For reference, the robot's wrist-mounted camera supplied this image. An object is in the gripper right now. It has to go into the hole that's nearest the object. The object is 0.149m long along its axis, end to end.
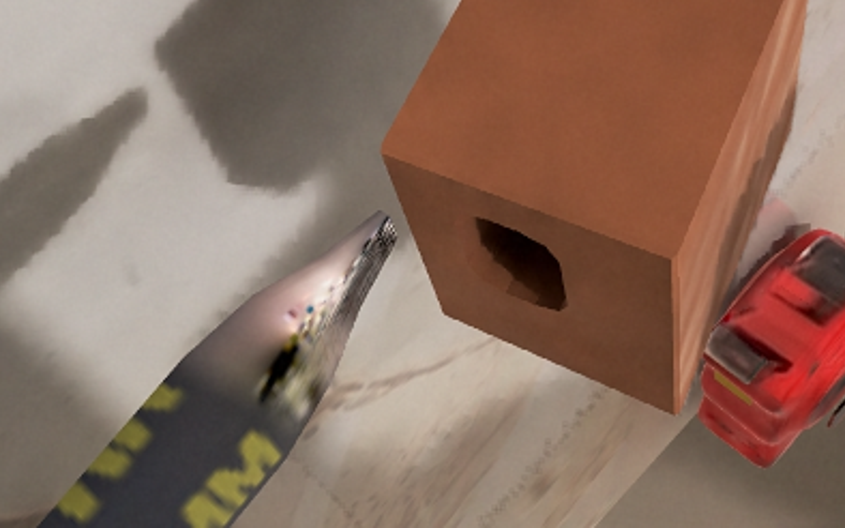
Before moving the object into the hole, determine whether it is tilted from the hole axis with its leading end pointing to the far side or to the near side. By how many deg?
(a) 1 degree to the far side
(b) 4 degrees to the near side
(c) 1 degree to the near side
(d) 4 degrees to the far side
b
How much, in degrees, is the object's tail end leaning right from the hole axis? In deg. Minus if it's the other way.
-11
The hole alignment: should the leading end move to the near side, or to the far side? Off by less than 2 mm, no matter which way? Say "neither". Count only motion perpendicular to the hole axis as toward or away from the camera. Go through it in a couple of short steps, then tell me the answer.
Leading end at x=388, y=224, hole at x=511, y=264
Gap along the axis ≈ 4.1 mm
Pushed straight in, it lands at x=411, y=182
Its miss has a component of 25.6 px to the near side
Scale that way ≈ 4.23 px/mm
Offset = 25.6 / 4.23 = 6.1 mm
=> far side
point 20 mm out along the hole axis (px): x=406, y=482
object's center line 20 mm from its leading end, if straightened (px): x=268, y=449
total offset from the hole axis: 11.8 mm
